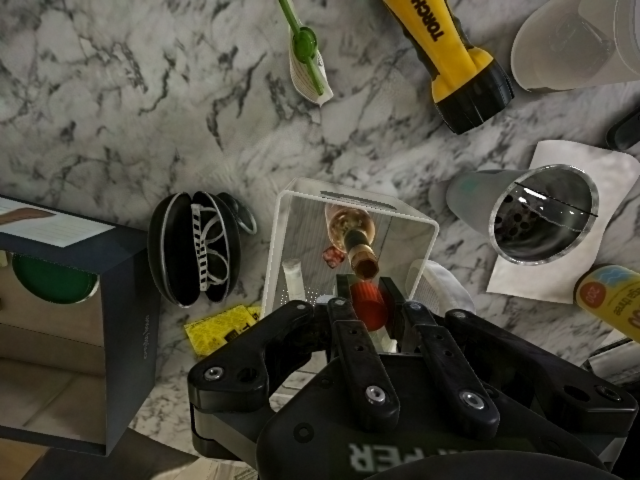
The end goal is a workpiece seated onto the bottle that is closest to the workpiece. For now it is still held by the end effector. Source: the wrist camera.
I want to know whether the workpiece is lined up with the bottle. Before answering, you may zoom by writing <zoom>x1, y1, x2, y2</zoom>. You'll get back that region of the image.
<zoom>300, 240, 400, 340</zoom>
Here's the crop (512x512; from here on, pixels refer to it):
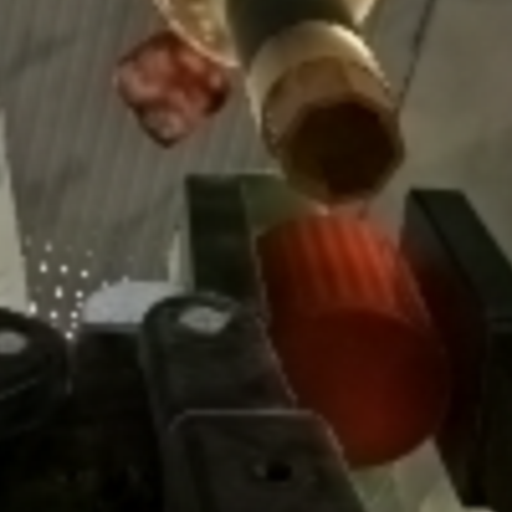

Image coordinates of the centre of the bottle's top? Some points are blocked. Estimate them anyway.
(341,150)

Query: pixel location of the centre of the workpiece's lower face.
(320,292)

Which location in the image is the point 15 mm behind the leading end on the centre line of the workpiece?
(340,369)

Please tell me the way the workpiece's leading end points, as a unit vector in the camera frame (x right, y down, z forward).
[0.00, -0.37, 0.93]

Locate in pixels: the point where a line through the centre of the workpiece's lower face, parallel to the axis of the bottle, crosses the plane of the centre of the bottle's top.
(285,176)

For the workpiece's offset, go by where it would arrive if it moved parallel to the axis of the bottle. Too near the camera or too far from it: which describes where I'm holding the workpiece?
Too far from it.

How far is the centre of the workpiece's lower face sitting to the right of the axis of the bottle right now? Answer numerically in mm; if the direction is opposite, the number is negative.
-8.7

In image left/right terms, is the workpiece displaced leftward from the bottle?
Yes

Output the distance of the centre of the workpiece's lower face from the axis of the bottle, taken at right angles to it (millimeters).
8.8
